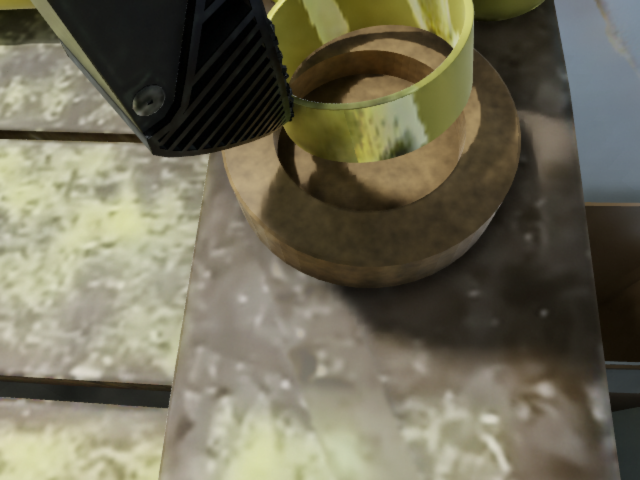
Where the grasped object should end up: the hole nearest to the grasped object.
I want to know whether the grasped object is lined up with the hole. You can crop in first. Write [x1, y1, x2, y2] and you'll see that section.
[140, 0, 470, 330]
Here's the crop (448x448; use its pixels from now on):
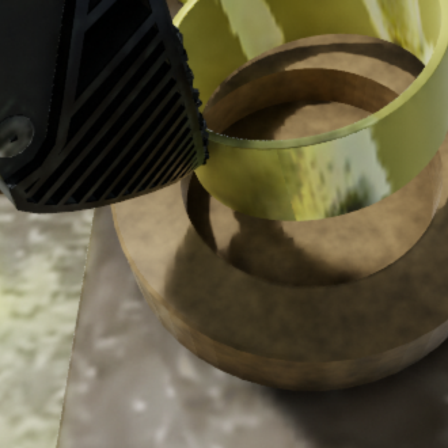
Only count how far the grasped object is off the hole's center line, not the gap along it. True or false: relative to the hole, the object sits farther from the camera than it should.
True
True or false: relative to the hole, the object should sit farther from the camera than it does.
False
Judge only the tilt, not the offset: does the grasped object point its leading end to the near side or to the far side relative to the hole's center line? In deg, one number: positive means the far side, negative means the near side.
-7
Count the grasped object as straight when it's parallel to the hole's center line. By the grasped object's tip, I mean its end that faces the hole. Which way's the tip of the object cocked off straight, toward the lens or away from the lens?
Toward
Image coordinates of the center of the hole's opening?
(310, 170)
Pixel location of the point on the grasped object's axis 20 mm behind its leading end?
(298, 35)
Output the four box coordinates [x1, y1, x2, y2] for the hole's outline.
[181, 68, 442, 286]
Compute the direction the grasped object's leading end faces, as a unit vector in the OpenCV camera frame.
[0.23, 0.49, 0.84]
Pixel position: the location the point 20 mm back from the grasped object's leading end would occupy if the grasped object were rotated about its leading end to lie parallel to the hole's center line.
(320, 44)
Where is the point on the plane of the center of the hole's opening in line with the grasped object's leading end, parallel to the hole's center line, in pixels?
(314, 139)
